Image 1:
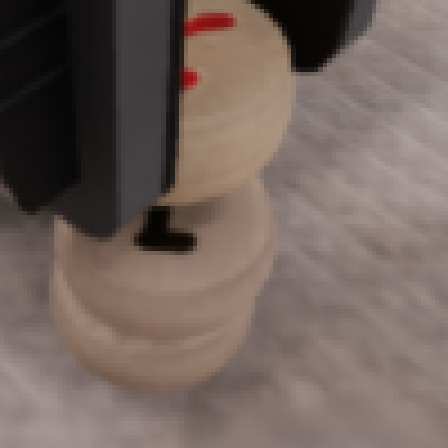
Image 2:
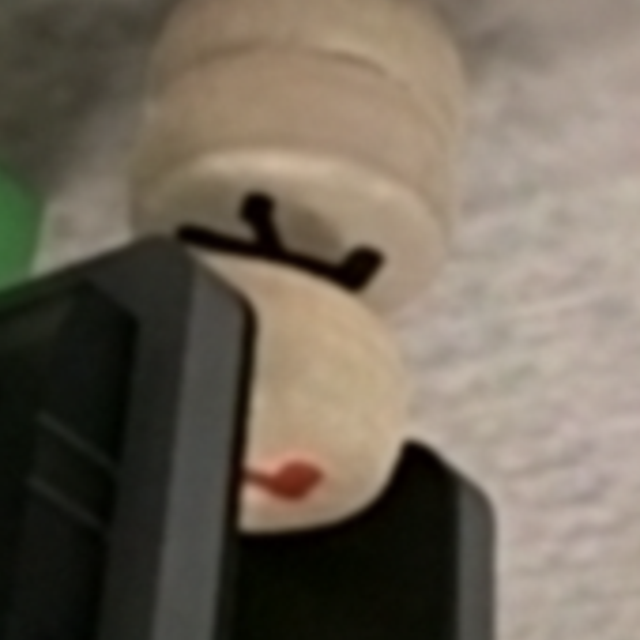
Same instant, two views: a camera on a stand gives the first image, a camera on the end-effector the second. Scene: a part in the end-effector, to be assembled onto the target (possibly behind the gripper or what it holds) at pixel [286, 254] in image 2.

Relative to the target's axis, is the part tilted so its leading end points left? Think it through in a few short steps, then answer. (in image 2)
Leading end at (239, 336)
10 mm back along its center line: (218, 461)
If it were straight, that would be at (225, 459)
The difference has a component of 7.1 px left
At about 14.54 px/mm, that's 7.1 / 14.54 = 0.5 mm
Its back end leans asin(0.5 / 10) = 3° that way, so its leading end points right
Answer: no
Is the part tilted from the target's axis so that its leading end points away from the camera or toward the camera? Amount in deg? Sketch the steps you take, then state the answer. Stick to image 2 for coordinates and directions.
If it were straight, the part would be seen about 58° from end-on
It's seen about 61° from end-on
Its back end leans 61 - 58 = 3° away from the camera, so its leading end points toward the camera
Answer: toward, 3°
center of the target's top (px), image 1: (166, 202)
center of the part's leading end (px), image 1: (164, 131)
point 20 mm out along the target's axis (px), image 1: (174, 41)
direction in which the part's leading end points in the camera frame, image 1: [0.03, 0.64, 0.77]
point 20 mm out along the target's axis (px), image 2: (263, 495)
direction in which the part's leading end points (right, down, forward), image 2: [0.13, -0.85, 0.50]
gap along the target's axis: 7.5 mm
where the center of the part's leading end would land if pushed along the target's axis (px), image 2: (248, 250)
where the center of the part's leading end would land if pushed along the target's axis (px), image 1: (162, 184)
